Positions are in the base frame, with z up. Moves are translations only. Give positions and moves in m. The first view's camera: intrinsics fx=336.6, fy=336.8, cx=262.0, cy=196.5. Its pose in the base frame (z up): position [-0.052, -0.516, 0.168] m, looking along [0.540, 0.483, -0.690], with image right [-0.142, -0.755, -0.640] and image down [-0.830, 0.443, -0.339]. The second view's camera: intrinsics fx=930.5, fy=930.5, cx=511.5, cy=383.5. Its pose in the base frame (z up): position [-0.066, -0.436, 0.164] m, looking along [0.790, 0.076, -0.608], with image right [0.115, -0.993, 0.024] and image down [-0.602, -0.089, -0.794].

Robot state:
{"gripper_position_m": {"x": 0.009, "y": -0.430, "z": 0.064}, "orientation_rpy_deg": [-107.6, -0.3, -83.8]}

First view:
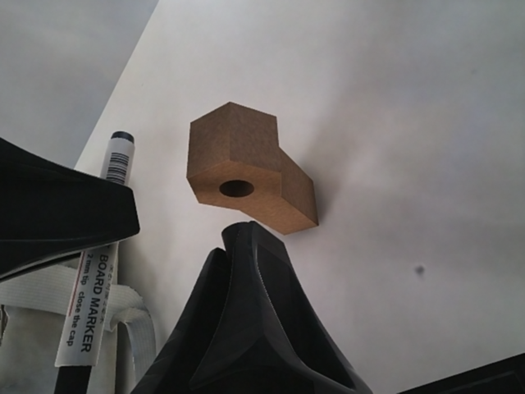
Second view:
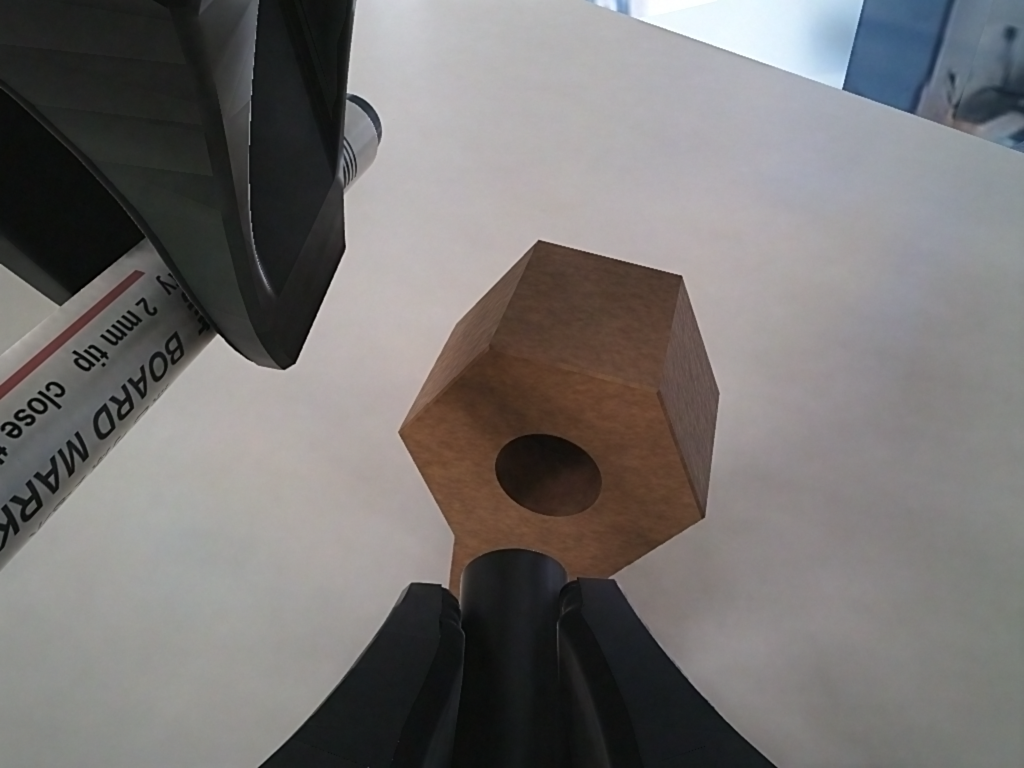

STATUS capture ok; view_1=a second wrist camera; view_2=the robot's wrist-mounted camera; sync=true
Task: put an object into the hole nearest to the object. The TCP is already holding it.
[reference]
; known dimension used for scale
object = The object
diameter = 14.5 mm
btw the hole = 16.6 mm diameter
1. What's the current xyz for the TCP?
{"x": 0.009, "y": -0.430, "z": 0.064}

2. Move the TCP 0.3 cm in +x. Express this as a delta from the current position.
{"x": 0.003, "y": 0.000, "z": 0.000}

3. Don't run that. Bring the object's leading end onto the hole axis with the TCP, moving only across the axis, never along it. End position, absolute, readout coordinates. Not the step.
{"x": 0.009, "y": -0.430, "z": 0.064}
